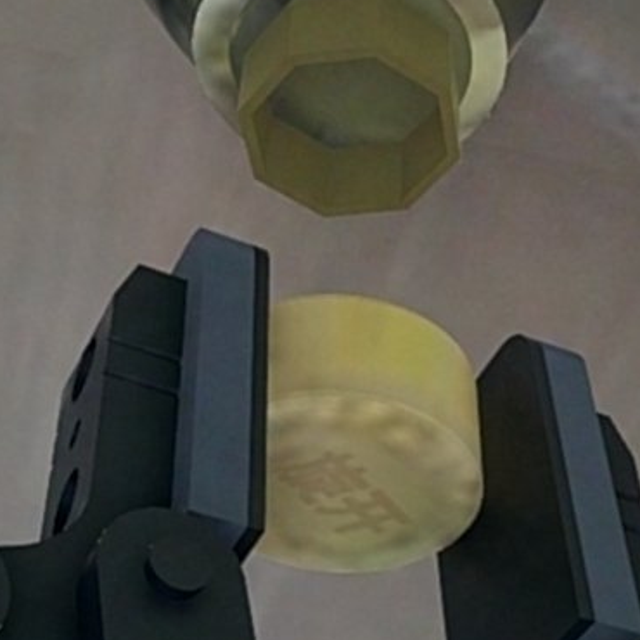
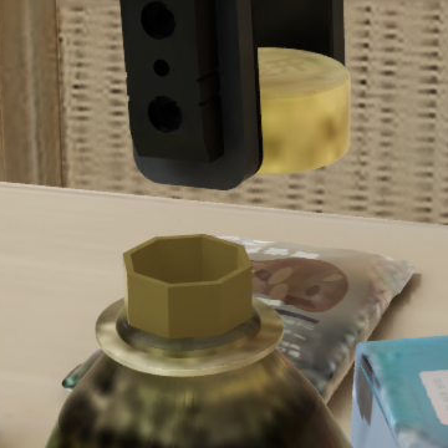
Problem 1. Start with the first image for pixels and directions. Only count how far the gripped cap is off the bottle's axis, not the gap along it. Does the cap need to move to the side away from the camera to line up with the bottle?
No
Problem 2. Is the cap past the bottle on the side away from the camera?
Yes
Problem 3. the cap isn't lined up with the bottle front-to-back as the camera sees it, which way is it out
back, away from the camera
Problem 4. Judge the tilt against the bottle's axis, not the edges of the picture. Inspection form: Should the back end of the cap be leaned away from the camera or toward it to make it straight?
The back end should be leaned 2° toward the camera.
